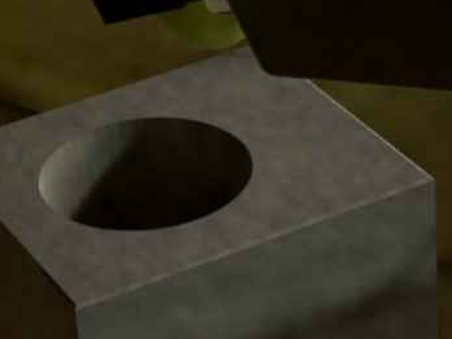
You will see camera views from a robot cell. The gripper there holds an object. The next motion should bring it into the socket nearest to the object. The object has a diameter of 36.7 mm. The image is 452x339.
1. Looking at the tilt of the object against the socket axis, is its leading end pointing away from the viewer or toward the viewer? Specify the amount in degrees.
Away, 1°
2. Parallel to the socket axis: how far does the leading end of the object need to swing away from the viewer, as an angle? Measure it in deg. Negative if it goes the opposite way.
-1
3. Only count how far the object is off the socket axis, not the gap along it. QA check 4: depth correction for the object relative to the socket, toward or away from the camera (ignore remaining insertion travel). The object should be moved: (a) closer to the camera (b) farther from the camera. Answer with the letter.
b
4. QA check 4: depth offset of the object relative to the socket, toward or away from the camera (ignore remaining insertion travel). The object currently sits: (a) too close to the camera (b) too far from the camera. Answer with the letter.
a
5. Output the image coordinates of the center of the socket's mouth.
(145, 171)
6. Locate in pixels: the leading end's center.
(214, 43)
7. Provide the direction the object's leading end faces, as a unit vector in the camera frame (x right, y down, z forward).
[0.08, 0.82, 0.57]
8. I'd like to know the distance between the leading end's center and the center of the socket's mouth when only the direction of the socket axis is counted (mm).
26.4 mm
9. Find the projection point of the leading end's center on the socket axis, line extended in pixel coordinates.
(132, 44)
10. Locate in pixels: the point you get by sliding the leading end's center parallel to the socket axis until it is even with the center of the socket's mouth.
(225, 172)
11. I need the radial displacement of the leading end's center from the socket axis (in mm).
14.6 mm
